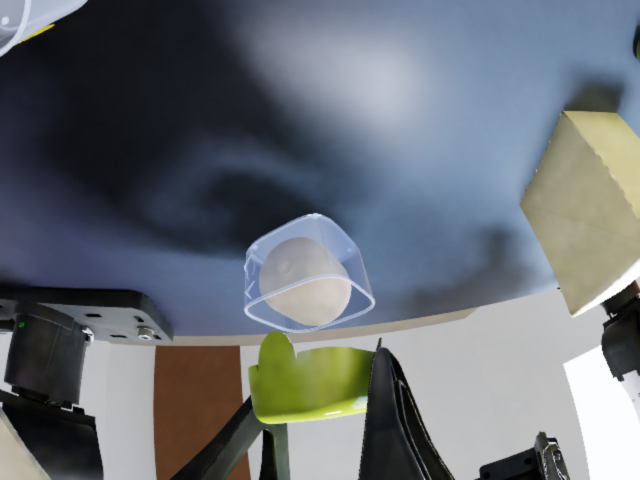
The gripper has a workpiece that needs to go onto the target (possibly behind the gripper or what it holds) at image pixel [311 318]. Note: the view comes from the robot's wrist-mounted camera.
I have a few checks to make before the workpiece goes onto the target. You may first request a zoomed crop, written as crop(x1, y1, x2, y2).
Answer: crop(240, 290, 430, 480)
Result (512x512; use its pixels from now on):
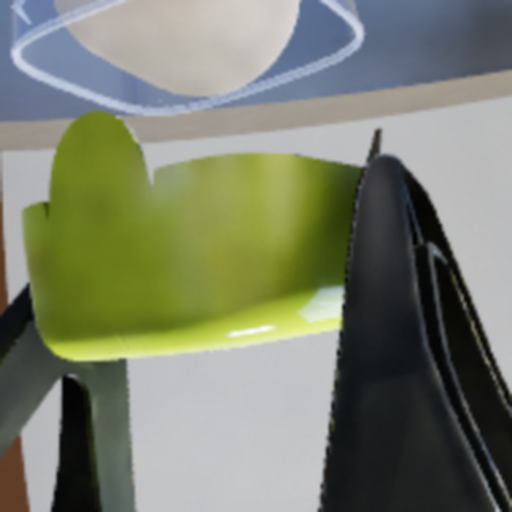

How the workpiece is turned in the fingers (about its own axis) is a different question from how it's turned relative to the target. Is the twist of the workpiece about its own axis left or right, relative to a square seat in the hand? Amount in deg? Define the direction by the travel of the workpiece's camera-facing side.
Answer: 7° left
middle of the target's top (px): (193, 77)
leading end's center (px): (200, 139)
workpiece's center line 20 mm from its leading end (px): (220, 272)
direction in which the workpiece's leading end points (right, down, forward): [-0.14, -0.81, 0.58]

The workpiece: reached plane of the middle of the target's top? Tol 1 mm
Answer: no
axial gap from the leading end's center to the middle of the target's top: 9.9 mm
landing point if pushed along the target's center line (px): (191, 77)
